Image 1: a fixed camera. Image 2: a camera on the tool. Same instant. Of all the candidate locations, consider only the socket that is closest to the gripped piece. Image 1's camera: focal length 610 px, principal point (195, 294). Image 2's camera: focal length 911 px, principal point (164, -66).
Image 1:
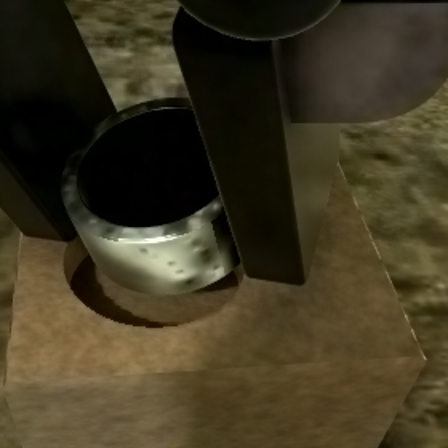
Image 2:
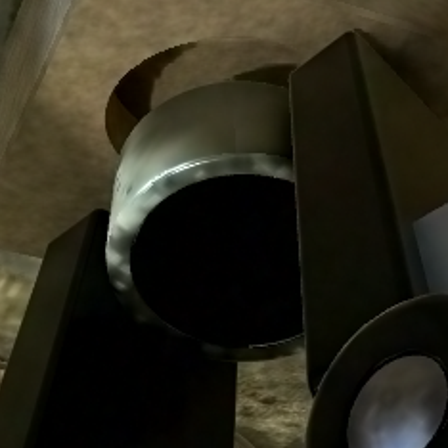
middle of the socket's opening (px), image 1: (155, 256)
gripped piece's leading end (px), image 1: (174, 221)
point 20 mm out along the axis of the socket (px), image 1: (155, 129)
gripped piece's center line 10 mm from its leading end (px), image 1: (157, 167)
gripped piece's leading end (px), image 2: (238, 182)
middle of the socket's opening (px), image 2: (229, 123)
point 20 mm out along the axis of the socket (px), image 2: (238, 320)
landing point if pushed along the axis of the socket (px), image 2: (235, 144)
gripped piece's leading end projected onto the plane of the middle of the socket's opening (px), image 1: (174, 246)
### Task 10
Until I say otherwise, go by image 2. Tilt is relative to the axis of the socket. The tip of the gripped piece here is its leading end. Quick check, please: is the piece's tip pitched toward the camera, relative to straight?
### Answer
No
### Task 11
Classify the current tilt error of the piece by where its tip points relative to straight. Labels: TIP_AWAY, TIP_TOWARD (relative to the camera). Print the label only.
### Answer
TIP_AWAY
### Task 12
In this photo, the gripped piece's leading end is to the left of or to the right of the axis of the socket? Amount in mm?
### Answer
right, 1 mm
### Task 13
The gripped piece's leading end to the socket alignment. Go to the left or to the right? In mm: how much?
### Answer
left, 1 mm
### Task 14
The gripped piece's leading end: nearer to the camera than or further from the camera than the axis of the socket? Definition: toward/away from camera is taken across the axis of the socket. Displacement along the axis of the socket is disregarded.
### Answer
further
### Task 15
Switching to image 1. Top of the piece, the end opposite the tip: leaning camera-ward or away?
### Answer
Camera-ward
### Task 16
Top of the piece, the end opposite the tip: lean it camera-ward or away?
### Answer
Away
